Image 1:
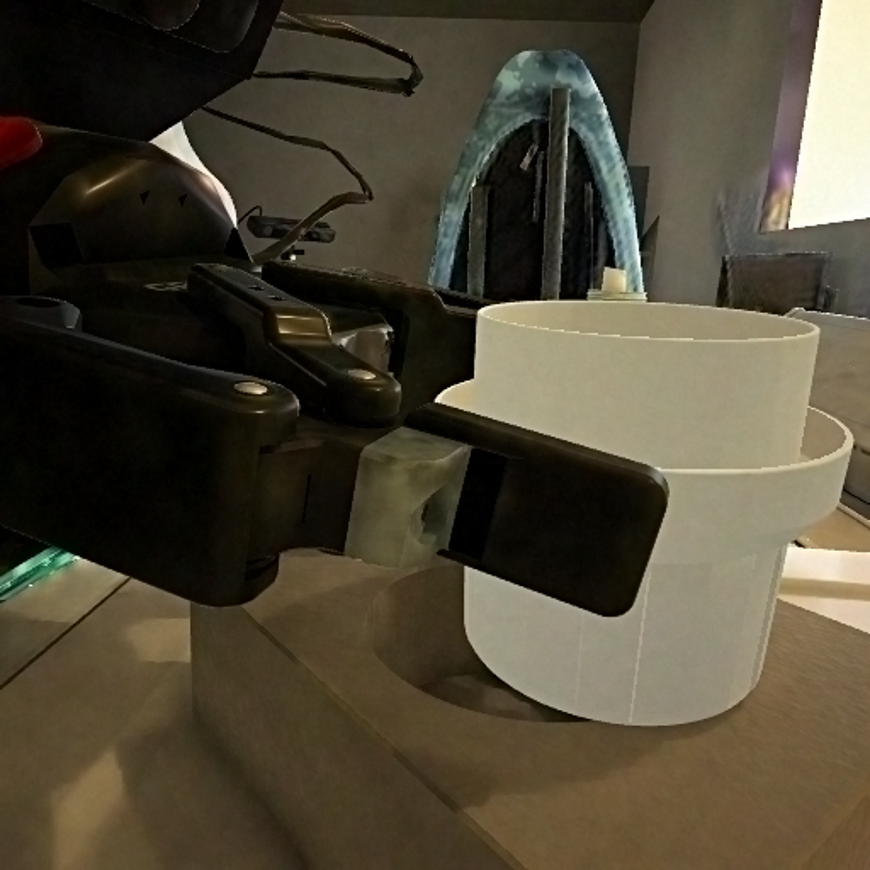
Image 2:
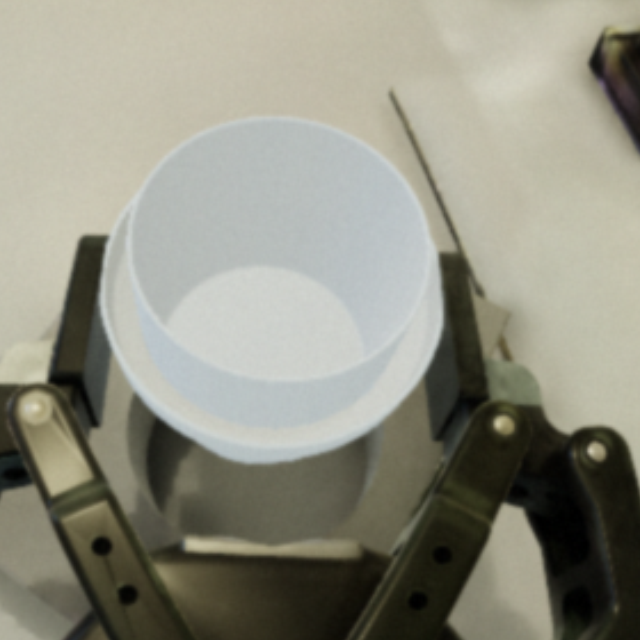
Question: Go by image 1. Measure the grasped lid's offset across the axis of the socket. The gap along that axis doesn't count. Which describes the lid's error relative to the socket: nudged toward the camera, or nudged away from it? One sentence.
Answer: It's nudged toward the camera.
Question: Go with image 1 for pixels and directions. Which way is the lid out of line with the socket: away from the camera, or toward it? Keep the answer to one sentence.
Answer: It is out of line toward the camera.
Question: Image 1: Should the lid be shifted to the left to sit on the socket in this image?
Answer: Yes
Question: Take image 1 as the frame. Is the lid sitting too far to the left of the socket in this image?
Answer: No
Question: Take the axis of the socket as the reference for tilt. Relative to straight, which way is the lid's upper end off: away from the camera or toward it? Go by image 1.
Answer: Its upper end is off toward the camera.
